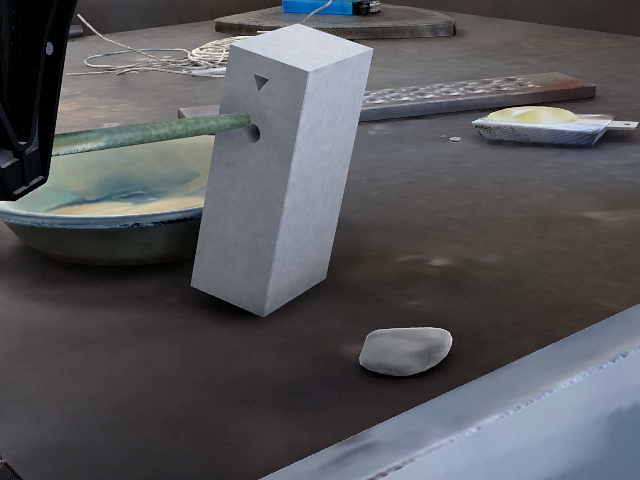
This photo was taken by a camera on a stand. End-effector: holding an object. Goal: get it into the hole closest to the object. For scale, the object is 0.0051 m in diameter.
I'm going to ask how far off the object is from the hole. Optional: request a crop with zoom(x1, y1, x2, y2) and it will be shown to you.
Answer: zoom(180, 60, 280, 160)
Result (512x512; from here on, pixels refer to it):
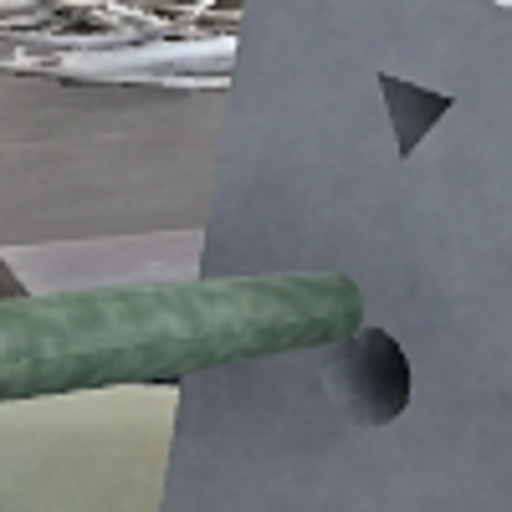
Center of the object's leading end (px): (342, 305)
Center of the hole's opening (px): (365, 375)
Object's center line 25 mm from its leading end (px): (81, 340)
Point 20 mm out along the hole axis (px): (168, 455)
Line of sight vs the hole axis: 34°
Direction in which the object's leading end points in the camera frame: [0.49, -0.15, 0.86]
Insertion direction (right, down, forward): [0.48, -0.28, 0.83]
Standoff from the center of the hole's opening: 3.1 mm
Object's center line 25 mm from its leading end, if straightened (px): (89, 403)
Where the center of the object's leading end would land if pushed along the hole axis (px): (372, 294)
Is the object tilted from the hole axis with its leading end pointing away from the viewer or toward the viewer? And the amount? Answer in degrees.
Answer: Away, 2°
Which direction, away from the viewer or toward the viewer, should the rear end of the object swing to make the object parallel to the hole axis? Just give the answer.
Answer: Away
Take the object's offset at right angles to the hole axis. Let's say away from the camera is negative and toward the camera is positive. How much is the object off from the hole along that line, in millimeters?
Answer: +2.4 mm
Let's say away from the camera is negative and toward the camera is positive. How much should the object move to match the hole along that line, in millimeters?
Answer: -2.4 mm
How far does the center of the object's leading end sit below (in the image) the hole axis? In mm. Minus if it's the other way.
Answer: -4.0
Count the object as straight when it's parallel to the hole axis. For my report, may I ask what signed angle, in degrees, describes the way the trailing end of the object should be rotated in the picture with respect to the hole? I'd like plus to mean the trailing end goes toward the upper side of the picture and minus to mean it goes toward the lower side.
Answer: -7°
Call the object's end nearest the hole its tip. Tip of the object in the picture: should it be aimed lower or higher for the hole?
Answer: higher
